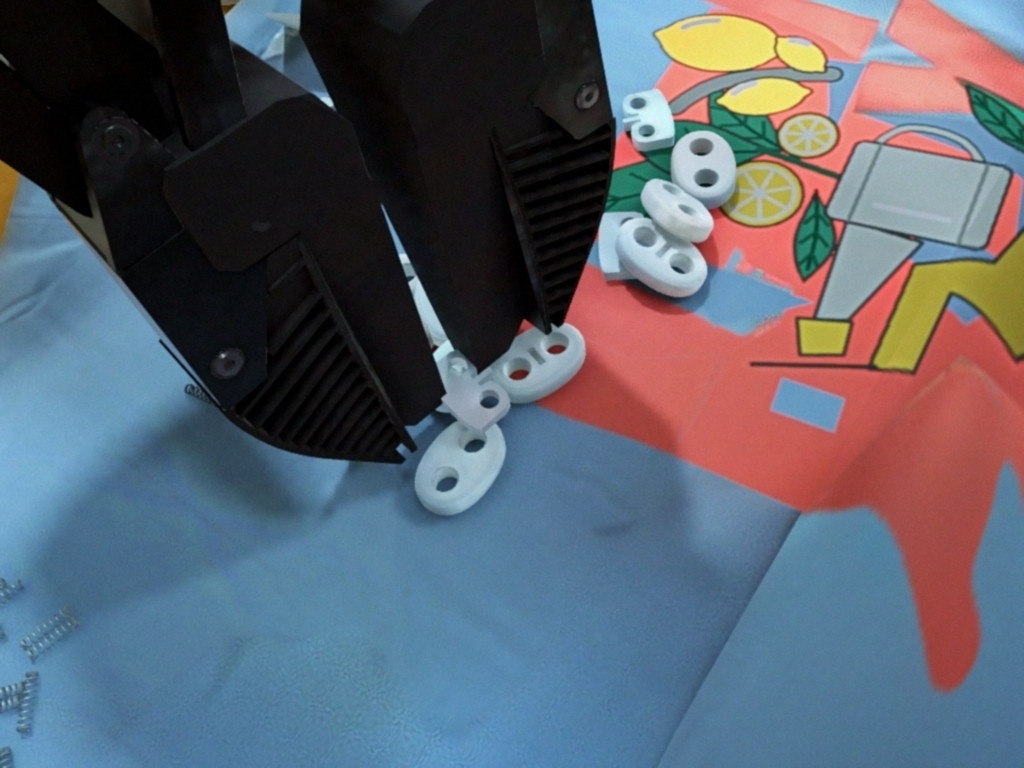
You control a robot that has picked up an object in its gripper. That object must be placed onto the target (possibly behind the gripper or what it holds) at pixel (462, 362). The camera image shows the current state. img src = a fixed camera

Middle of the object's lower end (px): (470, 392)
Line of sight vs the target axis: 34°
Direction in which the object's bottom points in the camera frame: [0.03, 0.43, 0.90]
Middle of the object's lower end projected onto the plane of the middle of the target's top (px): (472, 398)
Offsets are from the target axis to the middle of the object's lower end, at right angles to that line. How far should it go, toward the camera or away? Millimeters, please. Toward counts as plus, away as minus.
-10 mm
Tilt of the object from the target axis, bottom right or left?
Left
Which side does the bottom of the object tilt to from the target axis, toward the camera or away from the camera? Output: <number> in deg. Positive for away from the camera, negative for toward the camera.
7
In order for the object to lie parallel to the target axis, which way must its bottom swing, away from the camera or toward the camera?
Toward
